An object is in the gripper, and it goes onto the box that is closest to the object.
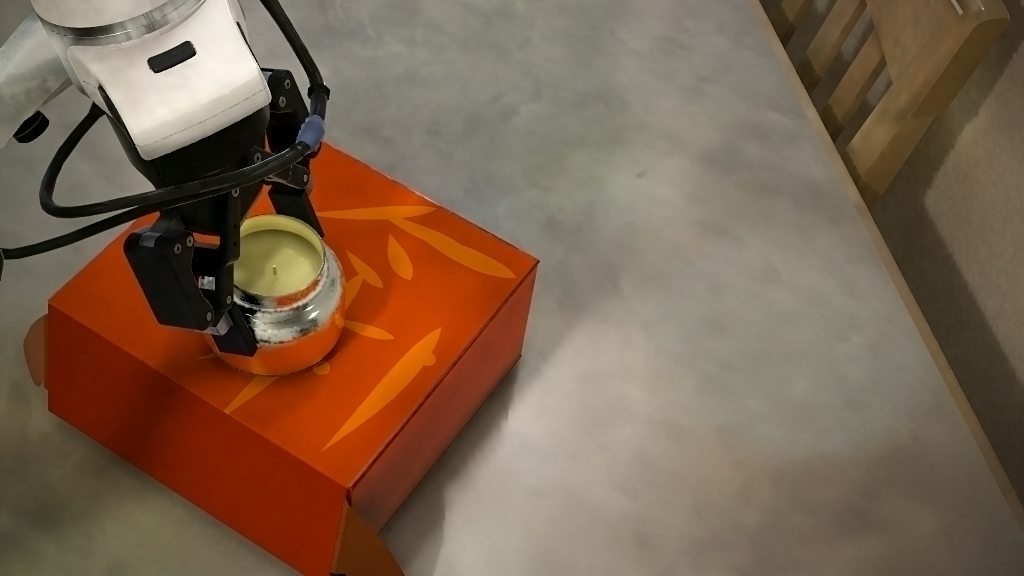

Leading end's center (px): (273, 320)
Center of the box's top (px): (278, 302)
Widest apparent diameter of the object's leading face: 141 px
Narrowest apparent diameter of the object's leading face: 112 px
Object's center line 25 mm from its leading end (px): (272, 294)
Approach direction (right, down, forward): [-0.10, 0.61, 0.79]
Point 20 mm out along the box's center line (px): (277, 281)
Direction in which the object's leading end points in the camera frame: [-0.11, 0.61, 0.79]
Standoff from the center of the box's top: 3.3 mm
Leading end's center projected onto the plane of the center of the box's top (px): (273, 323)
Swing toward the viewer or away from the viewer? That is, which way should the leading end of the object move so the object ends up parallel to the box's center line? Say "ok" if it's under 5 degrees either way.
ok
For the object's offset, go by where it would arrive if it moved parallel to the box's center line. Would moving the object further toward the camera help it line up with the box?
No
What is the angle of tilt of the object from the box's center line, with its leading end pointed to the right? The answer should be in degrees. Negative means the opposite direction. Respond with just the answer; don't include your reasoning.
-0.4
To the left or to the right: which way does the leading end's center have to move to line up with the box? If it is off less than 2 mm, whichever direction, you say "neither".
Right
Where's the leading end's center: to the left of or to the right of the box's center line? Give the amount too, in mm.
3.2 mm left
